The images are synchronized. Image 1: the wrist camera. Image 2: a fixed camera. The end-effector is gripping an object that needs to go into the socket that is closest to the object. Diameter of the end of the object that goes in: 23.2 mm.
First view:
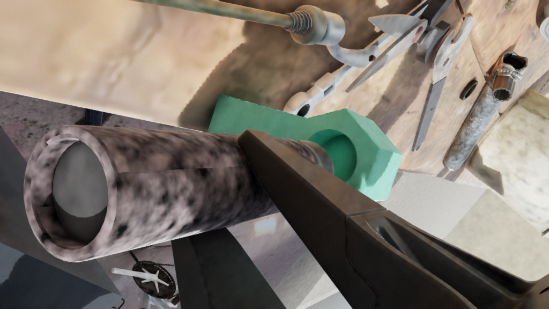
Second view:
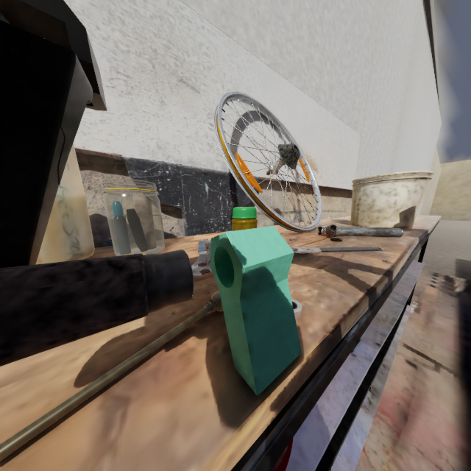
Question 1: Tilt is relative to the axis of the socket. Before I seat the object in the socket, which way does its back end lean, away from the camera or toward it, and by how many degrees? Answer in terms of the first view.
Toward the camera, by 1.8 degrees.
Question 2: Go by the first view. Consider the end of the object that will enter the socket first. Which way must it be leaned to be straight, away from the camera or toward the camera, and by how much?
Toward the camera, 1.8°
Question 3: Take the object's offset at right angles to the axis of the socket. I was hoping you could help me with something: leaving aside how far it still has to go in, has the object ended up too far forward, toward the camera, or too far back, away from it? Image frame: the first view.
forward
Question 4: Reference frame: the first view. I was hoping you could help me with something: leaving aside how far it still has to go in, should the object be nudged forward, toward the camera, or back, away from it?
back
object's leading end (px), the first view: (305,171)
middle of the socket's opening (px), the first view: (328,158)
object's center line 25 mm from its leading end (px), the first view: (272,174)
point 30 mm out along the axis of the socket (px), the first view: (294,152)
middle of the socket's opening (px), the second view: (223,266)
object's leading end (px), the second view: (186,273)
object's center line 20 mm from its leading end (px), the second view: (131,286)
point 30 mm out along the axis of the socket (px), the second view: (164,283)
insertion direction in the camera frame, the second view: [0.84, -0.12, 0.53]
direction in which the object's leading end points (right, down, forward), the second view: [0.81, -0.07, 0.58]
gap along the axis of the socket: 21.1 mm
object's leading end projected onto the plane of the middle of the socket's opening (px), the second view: (227,263)
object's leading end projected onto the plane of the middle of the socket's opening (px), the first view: (327,174)
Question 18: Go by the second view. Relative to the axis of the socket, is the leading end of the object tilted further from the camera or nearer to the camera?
further
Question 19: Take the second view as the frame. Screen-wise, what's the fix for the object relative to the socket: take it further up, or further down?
Take it further down on the screen.
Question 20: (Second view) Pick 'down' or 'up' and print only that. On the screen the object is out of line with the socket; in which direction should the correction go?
down
